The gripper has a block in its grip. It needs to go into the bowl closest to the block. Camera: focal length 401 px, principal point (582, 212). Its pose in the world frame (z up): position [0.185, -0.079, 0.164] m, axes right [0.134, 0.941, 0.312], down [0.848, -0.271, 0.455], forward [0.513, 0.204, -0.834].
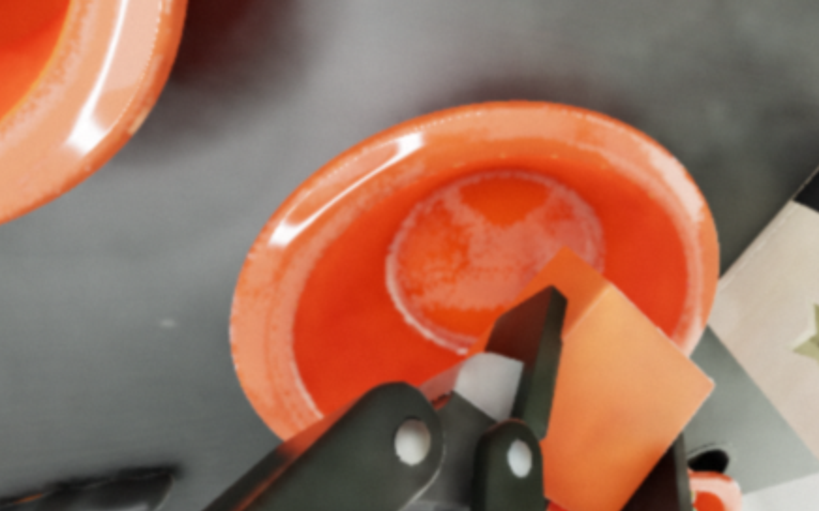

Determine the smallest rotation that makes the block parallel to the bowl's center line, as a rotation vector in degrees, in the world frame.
[7, 19, 0]

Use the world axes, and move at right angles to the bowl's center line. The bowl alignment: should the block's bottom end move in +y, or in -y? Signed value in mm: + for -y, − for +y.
13

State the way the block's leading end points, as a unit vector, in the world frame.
[0.33, -0.12, -0.94]

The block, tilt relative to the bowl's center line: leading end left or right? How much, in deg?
7° left

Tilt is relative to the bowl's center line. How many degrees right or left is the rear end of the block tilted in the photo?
7° right.

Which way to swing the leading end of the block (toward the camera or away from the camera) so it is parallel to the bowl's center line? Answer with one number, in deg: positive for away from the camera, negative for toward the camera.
-19

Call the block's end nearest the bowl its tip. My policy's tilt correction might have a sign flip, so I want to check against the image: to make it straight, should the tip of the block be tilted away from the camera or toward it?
The tip should be tilted toward the camera.

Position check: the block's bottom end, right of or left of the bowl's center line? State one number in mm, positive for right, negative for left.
13

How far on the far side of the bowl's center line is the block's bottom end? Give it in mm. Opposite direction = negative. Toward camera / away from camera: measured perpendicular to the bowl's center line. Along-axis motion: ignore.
-8
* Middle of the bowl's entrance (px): (525, 338)
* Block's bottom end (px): (562, 336)
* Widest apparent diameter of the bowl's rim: 417 px
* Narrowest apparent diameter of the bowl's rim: 297 px
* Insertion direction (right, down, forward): [-0.31, -0.46, 0.83]
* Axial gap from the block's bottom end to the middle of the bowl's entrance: 13 mm
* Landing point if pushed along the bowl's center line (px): (553, 311)
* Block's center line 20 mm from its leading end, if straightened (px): (580, 382)
